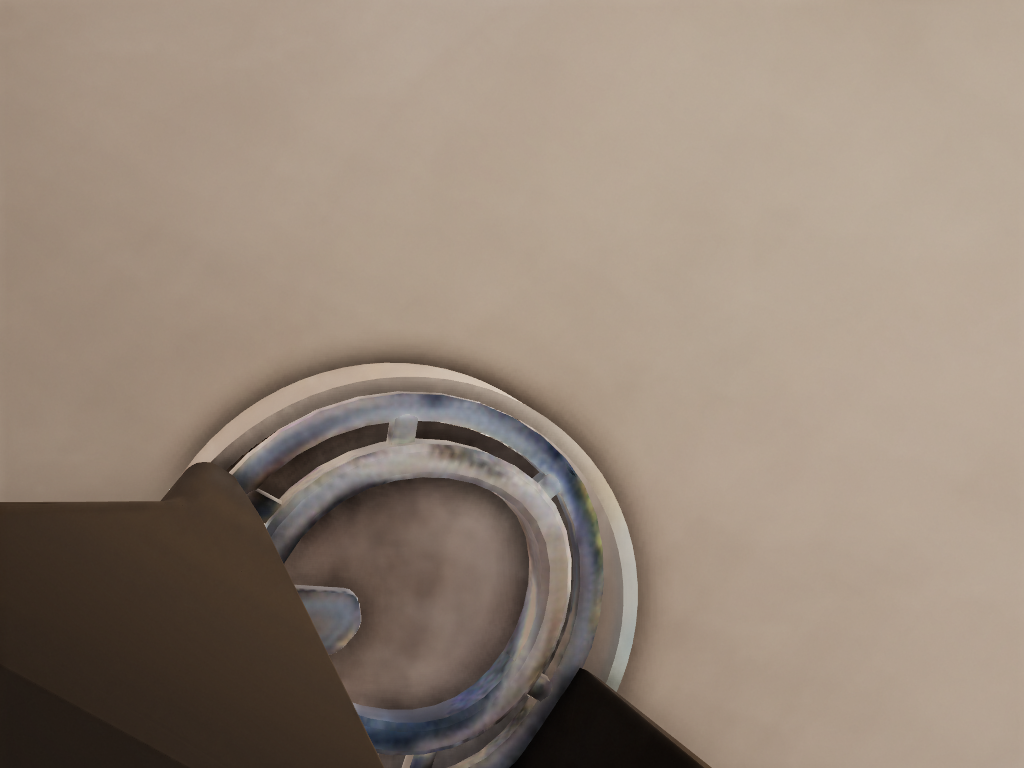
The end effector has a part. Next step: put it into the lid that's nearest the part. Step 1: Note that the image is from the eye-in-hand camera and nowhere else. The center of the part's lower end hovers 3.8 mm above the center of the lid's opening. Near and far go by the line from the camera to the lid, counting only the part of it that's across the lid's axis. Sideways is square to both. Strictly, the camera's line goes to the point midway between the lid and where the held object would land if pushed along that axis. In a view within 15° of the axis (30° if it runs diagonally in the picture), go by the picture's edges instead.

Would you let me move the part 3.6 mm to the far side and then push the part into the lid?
Not yet. Swing the part's rear end 5° left and 4° to the far side, pivoting on its leading end. Then make that move, and slide it straight in.
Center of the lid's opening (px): (401, 625)
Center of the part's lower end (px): (397, 606)
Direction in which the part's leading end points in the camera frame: [-0.33, -0.10, 0.94]
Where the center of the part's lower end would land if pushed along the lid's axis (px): (390, 591)
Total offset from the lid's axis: 3.6 mm
